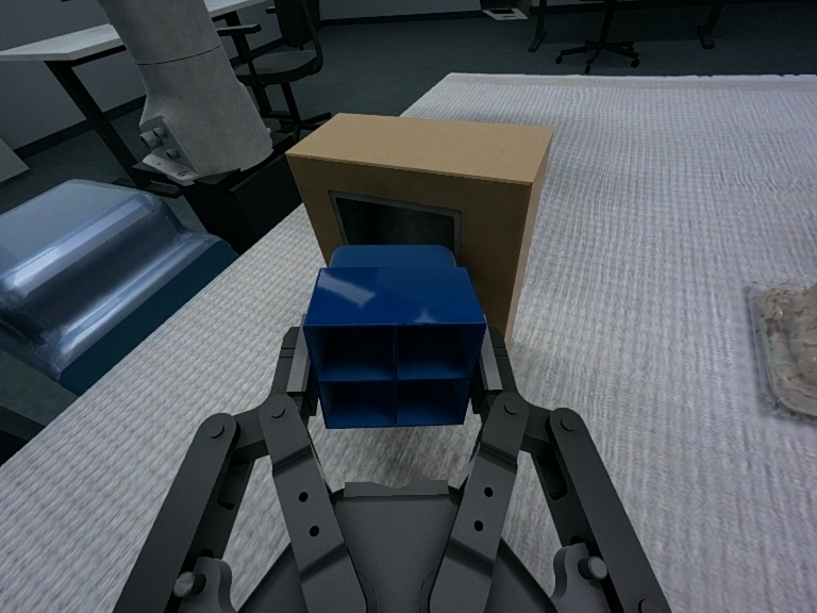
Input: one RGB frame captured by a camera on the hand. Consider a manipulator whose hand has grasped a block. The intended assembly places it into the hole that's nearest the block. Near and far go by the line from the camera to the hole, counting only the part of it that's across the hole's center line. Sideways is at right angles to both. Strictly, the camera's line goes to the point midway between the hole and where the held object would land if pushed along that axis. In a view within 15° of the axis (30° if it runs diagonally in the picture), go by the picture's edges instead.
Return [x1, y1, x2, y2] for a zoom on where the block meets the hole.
[180, 170, 500, 490]
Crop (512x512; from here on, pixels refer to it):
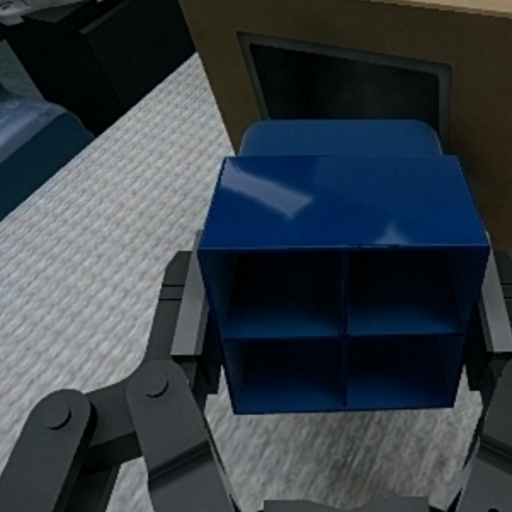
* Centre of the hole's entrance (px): (350, 139)
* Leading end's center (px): (341, 200)
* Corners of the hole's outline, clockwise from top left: (247, 42), (439, 73), (439, 224), (288, 185)
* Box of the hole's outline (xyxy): [247, 42, 439, 224]
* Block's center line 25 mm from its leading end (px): (342, 250)
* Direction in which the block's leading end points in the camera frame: [-0.05, -0.63, 0.78]
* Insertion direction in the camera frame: [0.41, -0.71, 0.58]
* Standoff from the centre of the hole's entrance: 19 mm
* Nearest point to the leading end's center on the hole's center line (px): (324, 177)
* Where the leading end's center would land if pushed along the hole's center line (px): (364, 162)
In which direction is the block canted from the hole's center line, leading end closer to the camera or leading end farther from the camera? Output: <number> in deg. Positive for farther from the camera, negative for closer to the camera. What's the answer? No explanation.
22.8
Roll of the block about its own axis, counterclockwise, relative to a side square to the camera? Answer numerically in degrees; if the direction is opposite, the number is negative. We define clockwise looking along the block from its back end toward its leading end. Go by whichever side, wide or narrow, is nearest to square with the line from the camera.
-0.9
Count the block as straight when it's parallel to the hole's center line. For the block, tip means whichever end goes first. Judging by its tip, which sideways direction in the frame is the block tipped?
Left
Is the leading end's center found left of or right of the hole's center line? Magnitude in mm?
9 mm right
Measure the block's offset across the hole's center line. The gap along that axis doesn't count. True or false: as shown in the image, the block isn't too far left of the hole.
True
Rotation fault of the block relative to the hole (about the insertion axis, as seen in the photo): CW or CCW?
CW
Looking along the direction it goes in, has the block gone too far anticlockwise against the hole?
No
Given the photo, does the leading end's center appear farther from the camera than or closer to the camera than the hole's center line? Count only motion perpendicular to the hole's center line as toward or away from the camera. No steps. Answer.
Farther
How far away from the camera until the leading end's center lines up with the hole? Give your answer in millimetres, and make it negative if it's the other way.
-6
